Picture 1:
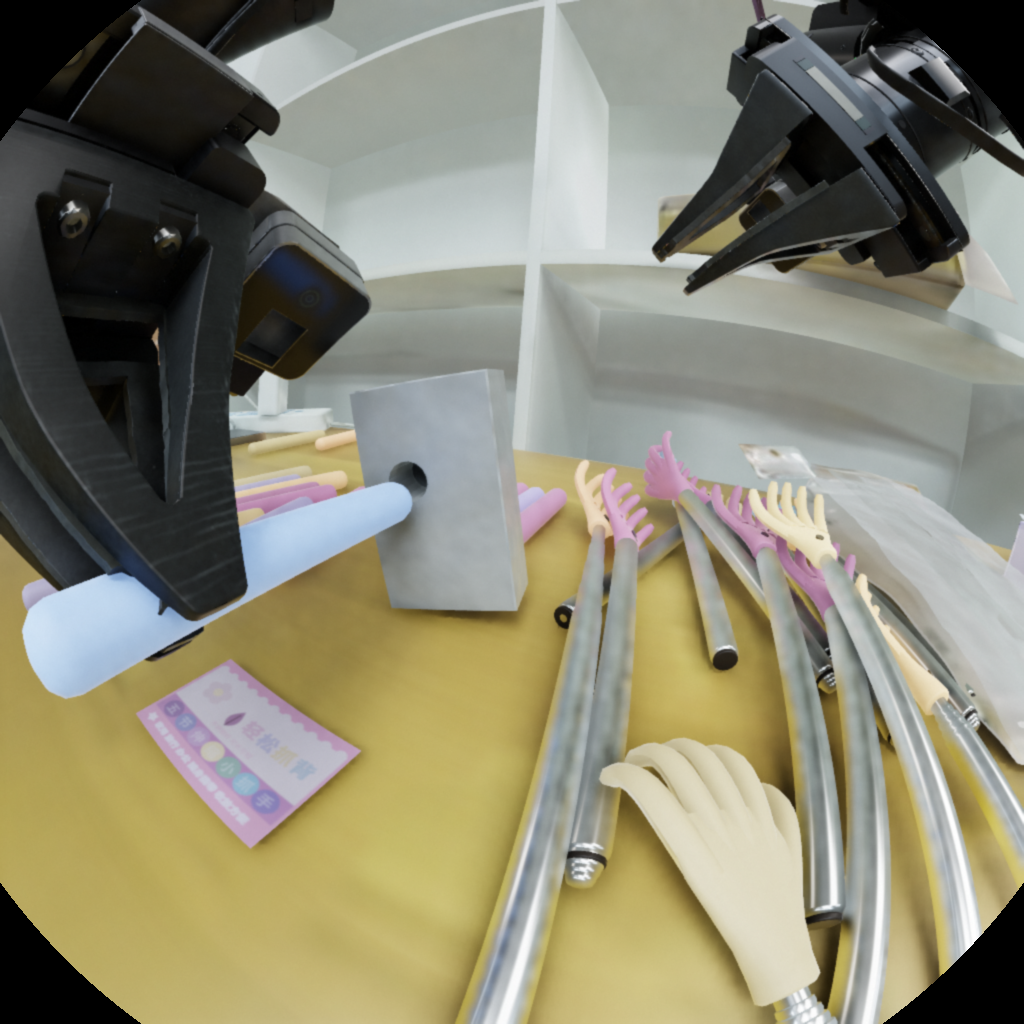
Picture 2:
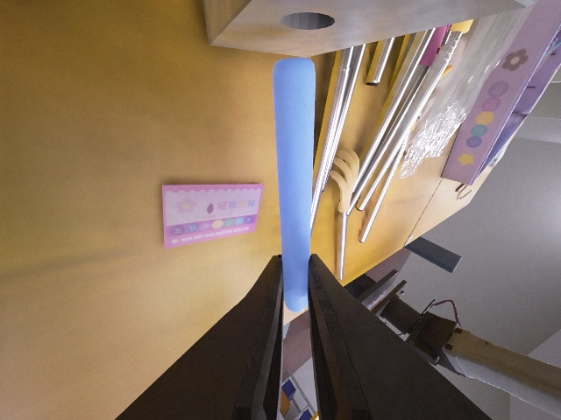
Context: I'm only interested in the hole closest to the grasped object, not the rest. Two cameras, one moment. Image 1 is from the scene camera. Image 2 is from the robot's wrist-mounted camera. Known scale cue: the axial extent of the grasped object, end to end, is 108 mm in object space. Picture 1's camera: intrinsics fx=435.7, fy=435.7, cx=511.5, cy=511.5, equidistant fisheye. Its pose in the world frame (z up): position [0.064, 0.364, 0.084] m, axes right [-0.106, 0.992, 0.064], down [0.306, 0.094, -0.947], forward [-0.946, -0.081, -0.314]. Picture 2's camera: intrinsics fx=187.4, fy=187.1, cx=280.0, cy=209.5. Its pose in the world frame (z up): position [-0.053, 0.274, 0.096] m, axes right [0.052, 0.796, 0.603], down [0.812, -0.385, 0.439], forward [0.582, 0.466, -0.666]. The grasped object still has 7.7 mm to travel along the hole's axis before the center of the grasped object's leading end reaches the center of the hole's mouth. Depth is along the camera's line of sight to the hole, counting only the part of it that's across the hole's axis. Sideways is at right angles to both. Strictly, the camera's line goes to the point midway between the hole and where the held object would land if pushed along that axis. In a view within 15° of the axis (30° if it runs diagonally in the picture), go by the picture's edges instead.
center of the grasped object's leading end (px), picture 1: (395,501)
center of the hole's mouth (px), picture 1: (407,482)
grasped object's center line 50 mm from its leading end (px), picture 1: (294,542)
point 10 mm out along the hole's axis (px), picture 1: (393,489)
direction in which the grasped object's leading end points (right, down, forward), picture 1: [0.19, -0.19, 0.96]
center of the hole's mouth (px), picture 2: (307,22)
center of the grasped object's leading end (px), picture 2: (293,62)
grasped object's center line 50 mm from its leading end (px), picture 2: (295,214)
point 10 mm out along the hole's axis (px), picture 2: (303,71)
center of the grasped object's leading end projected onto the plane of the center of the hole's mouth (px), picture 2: (295,25)
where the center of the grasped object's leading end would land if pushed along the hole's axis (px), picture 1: (406,494)
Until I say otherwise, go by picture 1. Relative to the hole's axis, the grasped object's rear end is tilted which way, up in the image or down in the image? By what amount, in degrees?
up, 5 degrees
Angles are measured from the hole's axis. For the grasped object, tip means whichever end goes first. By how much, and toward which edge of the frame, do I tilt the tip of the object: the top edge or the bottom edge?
5° toward the top edge
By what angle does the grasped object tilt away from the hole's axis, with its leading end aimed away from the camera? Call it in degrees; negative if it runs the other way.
+4
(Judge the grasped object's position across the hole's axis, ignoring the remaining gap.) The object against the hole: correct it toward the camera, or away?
toward the camera
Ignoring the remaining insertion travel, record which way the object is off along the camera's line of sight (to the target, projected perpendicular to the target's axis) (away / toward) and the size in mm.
Away, 2.6 mm
